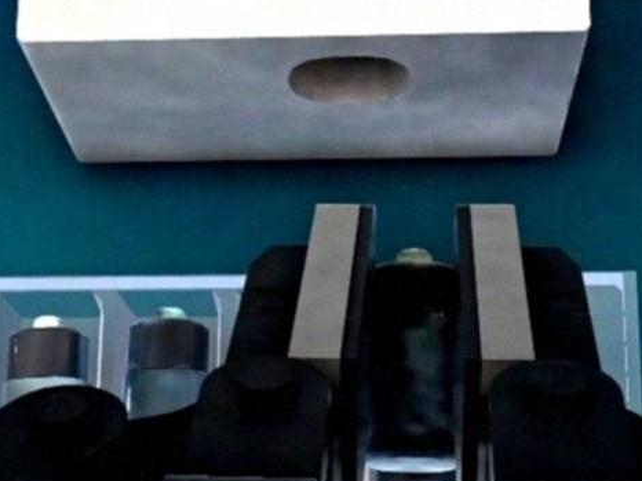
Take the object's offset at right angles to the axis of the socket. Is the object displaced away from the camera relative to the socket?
No

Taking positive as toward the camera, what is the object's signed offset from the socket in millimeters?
+4 mm

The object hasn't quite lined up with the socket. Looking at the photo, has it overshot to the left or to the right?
It has overshot to the right.

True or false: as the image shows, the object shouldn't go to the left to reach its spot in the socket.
False
